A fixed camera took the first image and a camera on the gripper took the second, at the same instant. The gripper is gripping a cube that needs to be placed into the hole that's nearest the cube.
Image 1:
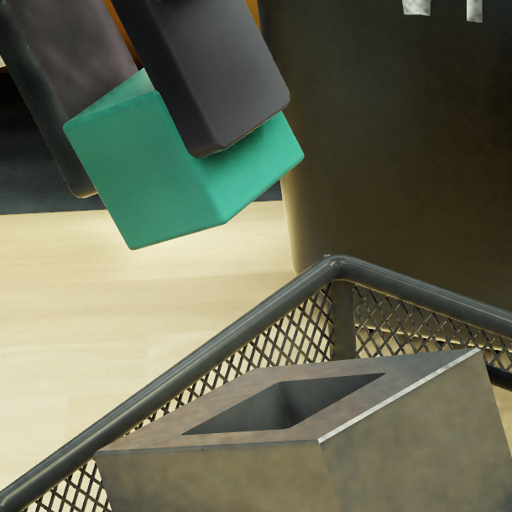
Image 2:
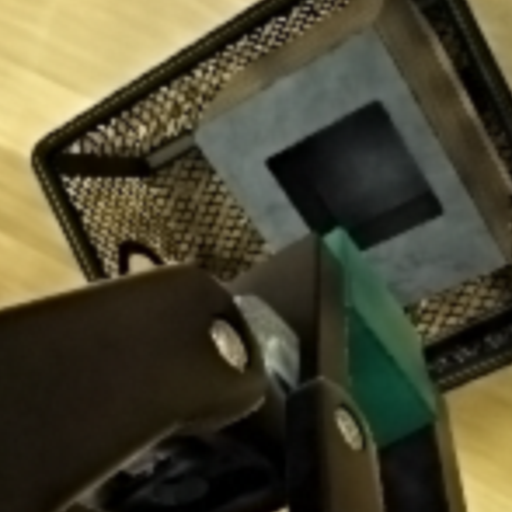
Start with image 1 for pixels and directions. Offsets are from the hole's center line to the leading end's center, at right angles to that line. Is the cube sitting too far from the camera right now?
Yes
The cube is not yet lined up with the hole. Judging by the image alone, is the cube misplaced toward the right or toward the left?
Toward the left
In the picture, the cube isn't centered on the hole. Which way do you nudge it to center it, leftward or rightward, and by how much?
Rightward, 0.7 mm
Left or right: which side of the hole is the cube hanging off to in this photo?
left
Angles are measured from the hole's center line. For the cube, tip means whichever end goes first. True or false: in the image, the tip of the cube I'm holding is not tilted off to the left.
True
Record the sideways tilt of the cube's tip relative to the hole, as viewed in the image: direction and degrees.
Right, 11.1°
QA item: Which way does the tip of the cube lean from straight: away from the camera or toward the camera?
The tip leans 5.0° away from the camera.
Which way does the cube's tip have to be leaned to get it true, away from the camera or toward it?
Toward
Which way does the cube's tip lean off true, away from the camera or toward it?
Away
